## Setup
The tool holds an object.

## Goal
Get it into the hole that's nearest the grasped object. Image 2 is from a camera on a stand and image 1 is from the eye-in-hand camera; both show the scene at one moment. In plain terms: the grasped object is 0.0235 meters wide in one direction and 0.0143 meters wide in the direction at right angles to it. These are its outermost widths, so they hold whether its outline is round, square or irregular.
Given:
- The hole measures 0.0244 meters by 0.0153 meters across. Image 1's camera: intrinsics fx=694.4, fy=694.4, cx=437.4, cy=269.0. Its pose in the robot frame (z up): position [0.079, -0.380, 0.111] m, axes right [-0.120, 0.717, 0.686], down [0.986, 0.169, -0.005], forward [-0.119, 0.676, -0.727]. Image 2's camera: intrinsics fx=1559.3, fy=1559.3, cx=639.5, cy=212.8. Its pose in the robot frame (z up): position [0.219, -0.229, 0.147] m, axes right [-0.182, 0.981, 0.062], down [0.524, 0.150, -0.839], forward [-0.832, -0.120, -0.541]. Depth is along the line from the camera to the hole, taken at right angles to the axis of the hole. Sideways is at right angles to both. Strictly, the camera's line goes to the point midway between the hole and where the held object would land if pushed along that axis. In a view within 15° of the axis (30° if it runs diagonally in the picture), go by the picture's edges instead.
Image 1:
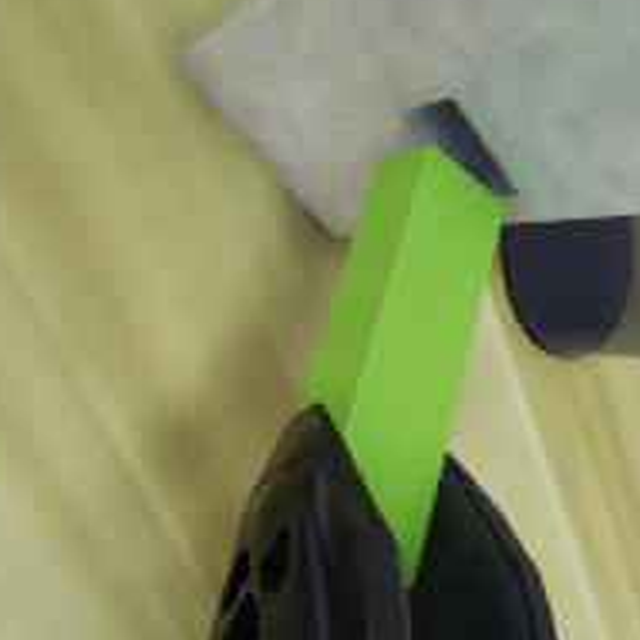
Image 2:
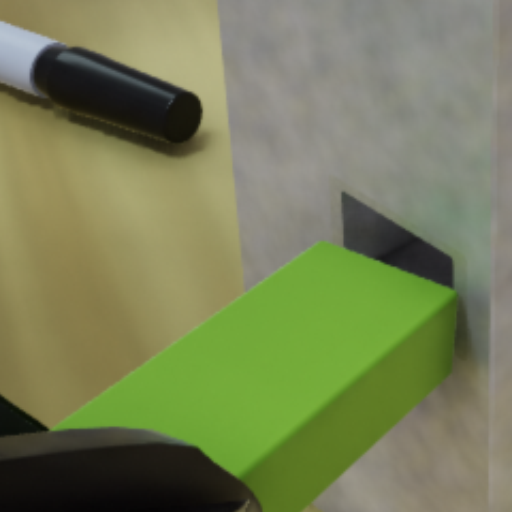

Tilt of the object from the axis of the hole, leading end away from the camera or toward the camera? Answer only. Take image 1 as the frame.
toward

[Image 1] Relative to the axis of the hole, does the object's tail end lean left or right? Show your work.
Leading end at (444, 180)
50 mm back along its center line: (374, 429)
If it were straight, that would be at (301, 390)
The difference has a component of 83.9 px right
At about 5.91 px/mm, that's 83.9 / 5.91 = 14.2 mm
Its tail end leans asin(14.2 / 50) = 16° that way, so its leading end points left
=> right

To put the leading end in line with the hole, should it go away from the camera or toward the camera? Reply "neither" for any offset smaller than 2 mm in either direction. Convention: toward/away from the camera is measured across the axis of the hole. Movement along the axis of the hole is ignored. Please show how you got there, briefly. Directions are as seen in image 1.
Image 1: leading end at (444, 180), hole at (458, 153)
Image 2: leading end at (387, 305), hole at (396, 266)
Let g be the gap along the axis, d the offset away from image 1's camera, and s the offset to the right in image 1
s ≈ 0.5 mm
In image 1 it looks 5.9 mm out along the axis: 0.81 g + 0.59 d = 5.9
In image 2 it looks 4.4 mm across the axis (down is positive): 0.98 d + 0.19 s = 4.4
Solving: g = 4.1 mm, d = 4.4 mm
=> toward
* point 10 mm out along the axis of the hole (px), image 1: (434, 189)
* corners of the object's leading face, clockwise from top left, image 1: (378, 155), (432, 141), (507, 204), (454, 212)
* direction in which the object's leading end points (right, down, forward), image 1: [0.24, -0.91, 0.35]
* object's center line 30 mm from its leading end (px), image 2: (258, 409)
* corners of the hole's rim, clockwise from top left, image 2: (340, 189), (453, 258), (453, 345), (345, 274)
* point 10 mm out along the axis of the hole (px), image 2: (342, 294)
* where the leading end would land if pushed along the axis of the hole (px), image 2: (409, 293)
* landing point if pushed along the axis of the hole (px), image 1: (453, 165)

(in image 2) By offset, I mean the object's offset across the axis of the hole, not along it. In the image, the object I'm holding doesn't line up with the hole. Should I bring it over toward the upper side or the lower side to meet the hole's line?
upper

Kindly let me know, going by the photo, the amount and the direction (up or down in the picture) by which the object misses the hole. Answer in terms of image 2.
Down, 4.4 mm
